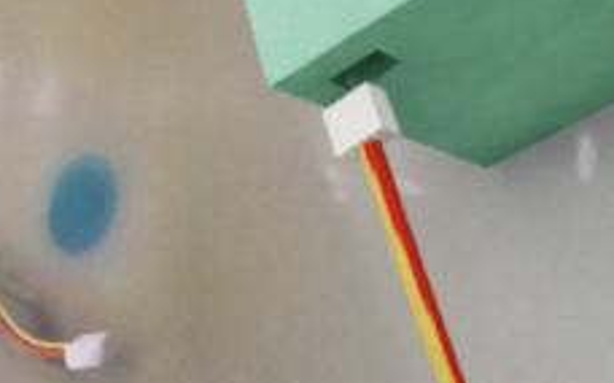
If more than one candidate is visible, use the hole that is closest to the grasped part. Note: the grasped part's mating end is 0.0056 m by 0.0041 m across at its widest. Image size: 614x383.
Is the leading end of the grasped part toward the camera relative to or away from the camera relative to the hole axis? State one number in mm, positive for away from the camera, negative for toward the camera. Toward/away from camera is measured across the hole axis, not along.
-3
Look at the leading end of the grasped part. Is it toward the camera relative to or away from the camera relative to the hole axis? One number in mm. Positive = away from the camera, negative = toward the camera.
-3
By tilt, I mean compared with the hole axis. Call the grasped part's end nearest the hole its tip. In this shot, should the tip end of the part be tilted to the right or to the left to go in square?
It should be tilted to the left.
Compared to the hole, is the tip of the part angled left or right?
Right.
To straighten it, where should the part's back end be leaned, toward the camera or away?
It should be leaned away from the camera.
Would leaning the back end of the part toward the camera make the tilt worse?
Yes
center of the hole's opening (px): (365, 71)
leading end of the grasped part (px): (355, 100)
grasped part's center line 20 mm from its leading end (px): (408, 293)
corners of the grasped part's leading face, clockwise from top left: (322, 109), (364, 79), (388, 91), (345, 120)
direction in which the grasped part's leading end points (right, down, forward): [-0.17, -0.76, 0.63]
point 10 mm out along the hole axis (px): (394, 160)
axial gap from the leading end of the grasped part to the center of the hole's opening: 4 mm
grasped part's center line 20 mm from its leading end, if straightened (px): (418, 300)
